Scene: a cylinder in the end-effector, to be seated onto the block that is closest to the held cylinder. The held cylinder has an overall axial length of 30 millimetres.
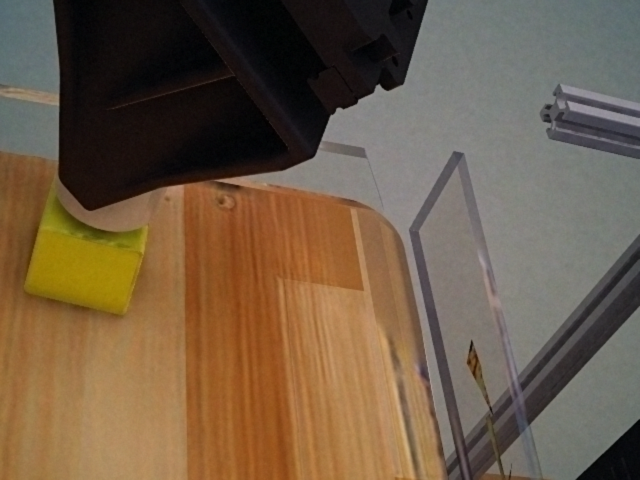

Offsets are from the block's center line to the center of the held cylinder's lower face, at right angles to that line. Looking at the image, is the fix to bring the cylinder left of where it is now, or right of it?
The fix is to bring it left.

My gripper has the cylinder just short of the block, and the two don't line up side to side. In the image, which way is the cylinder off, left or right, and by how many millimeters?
Right, 1 mm

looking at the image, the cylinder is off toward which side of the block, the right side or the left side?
the right side

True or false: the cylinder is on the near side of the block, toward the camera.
True

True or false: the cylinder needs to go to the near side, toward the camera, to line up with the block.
False

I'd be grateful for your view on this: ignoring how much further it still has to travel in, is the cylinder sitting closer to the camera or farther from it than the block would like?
closer
